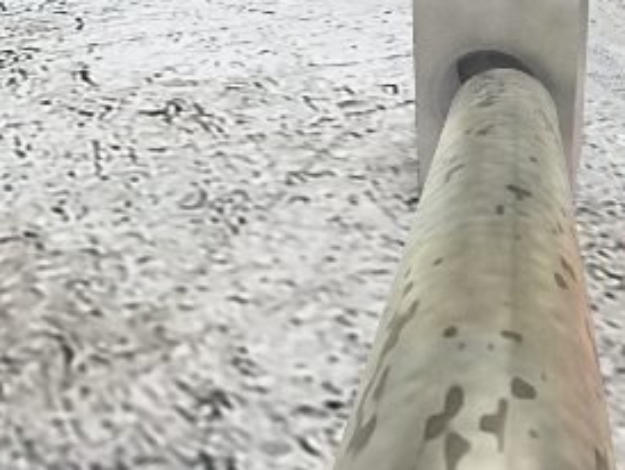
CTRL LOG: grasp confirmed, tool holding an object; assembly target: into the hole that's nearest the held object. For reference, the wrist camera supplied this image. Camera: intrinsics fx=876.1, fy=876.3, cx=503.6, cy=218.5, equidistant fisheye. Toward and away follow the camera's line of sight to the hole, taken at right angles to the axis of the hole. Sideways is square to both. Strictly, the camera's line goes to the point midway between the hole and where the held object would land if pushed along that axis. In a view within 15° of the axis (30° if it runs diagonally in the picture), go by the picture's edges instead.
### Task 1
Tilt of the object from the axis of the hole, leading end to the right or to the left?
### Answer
left
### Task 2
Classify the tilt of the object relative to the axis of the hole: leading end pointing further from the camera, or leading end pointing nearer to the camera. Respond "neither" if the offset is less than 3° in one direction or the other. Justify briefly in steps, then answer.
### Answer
If it were straight, the object would be seen about 26° from end-on
It's seen about 14° from end-on
Its rear end leans 26 - 14 = 12° nearer to the camera, so its leading end points further from the camera
So: further
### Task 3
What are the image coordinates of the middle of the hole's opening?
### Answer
(489, 100)
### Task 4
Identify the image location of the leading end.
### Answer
(502, 121)
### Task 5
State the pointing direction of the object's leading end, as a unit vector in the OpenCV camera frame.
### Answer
[0.02, -0.34, 0.94]
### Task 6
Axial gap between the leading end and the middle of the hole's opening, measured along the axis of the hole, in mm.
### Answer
11.1 mm
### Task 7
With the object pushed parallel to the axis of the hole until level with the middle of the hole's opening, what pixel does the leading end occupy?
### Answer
(508, 107)
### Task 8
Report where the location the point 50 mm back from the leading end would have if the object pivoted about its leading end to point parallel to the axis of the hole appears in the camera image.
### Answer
(472, 198)
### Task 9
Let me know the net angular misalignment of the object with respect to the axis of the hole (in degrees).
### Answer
13°
